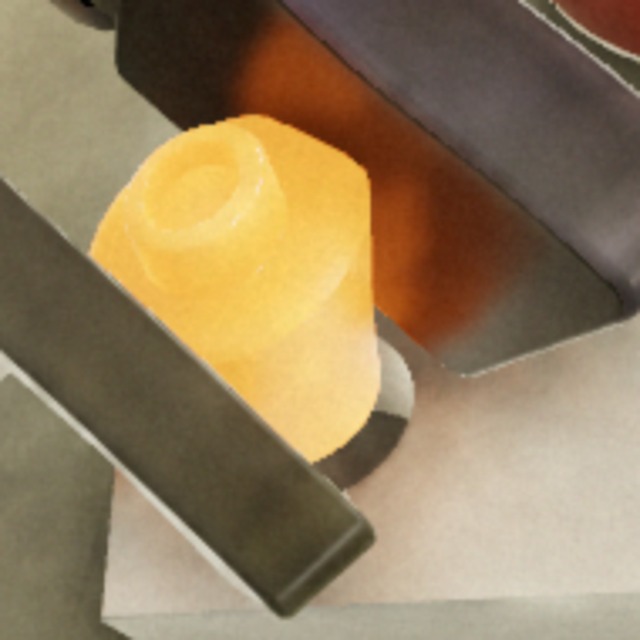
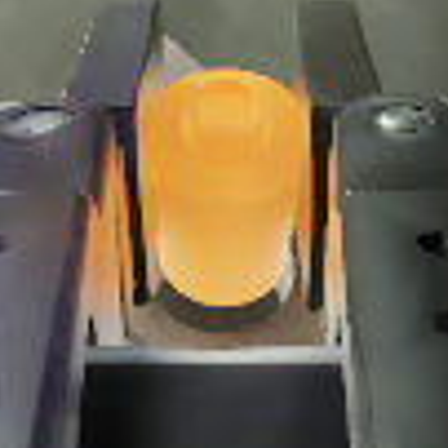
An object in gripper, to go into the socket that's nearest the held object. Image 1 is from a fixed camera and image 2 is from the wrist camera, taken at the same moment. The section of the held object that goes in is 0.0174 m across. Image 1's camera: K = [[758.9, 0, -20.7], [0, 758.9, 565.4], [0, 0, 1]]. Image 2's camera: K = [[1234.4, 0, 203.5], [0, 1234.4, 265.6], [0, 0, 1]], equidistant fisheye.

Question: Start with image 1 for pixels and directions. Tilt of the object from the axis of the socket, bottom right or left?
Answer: left
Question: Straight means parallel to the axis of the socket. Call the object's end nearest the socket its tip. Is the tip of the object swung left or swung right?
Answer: It's swung left.
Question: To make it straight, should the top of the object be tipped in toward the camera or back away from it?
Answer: It should be tipped 7.4 degrees back away from the camera.
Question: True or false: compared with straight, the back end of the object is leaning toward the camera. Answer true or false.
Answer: true
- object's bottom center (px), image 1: (283, 389)
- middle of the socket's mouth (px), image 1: (302, 414)
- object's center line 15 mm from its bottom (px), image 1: (242, 301)
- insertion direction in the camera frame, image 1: [0.61, 0.32, 0.73]
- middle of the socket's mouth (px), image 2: (220, 265)
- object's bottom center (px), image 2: (223, 250)
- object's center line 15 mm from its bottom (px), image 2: (225, 177)
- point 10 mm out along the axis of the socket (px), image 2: (223, 230)
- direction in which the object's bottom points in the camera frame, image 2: [-0.01, 0.53, 0.84]
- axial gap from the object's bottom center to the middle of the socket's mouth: 4.8 mm
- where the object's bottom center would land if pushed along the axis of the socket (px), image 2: (221, 267)
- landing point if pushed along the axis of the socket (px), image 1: (299, 414)
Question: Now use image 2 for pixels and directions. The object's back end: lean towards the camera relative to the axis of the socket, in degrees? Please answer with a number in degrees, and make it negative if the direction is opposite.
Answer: -8.0
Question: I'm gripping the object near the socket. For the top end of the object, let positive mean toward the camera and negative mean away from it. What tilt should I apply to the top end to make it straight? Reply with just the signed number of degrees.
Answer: 8.0
